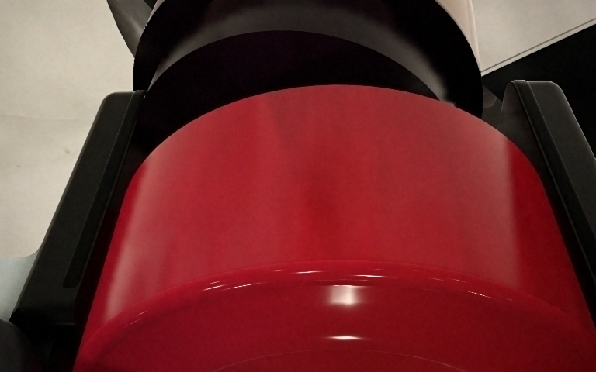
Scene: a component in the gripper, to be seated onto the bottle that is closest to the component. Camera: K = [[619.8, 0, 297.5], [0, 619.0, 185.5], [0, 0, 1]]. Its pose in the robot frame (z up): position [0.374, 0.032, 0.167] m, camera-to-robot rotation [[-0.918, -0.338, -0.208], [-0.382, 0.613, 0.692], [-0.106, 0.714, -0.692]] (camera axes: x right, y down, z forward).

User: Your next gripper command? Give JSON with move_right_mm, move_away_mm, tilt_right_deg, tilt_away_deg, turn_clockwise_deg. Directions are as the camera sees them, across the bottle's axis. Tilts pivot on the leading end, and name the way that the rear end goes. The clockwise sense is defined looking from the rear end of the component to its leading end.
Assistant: {"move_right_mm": -5.7, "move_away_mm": -2.0, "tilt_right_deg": -5, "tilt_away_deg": 0, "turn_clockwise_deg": 0}
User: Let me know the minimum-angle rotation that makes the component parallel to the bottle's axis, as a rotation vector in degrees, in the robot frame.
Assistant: [-2, 5, 0]
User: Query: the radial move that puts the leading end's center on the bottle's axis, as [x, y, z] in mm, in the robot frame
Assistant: [6.0, 0.0, 0.0]
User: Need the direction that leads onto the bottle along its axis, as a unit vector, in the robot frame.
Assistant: [0.00, 0.00, -1.00]
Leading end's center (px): (331, 250)
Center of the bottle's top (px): (295, 172)
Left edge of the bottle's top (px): (133, 153)
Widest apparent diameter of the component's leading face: 426 px
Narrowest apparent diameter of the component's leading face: 271 px
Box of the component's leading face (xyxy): [122, 82, 546, 354]
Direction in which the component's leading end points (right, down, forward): [0.02, -0.72, 0.70]
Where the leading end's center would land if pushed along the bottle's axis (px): (337, 188)
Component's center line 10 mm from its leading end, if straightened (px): (325, 323)
